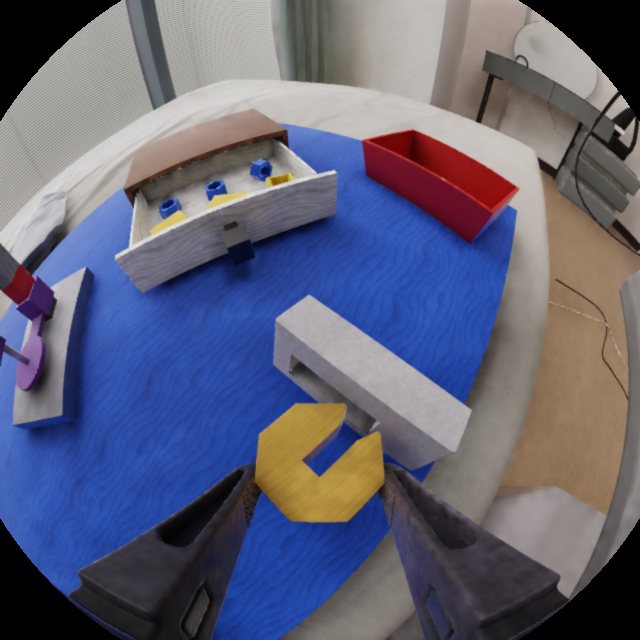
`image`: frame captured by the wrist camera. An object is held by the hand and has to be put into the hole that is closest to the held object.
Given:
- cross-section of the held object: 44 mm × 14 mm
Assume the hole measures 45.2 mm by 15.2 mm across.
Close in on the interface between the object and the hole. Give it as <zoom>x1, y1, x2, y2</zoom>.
<zoom>220, 280, 480, 540</zoom>
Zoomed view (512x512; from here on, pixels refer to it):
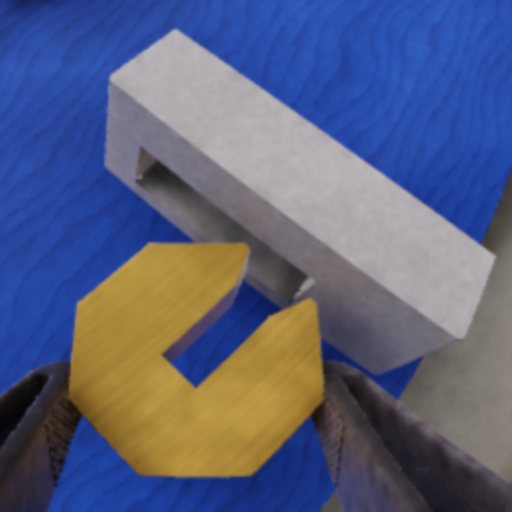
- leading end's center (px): (275, 283)
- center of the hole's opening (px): (216, 228)
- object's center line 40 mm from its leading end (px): (125, 424)
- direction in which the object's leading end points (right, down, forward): [0.71, -0.54, 0.46]
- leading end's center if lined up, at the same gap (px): (207, 239)
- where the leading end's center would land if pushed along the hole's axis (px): (284, 272)
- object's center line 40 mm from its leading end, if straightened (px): (143, 441)

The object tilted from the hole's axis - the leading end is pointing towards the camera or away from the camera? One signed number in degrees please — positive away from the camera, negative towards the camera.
-8

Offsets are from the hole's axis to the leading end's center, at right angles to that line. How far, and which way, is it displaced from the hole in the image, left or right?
16.7 mm right

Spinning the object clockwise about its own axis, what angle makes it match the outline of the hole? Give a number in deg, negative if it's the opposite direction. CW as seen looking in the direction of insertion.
8

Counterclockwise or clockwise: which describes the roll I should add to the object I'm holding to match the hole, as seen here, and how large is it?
Clockwise, 8°.

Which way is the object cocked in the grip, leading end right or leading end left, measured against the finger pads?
right

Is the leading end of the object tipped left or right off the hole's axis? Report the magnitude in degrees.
right, 6°

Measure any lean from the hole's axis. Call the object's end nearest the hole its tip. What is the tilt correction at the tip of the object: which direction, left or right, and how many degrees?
Left, 6°
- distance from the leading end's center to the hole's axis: 17.1 mm
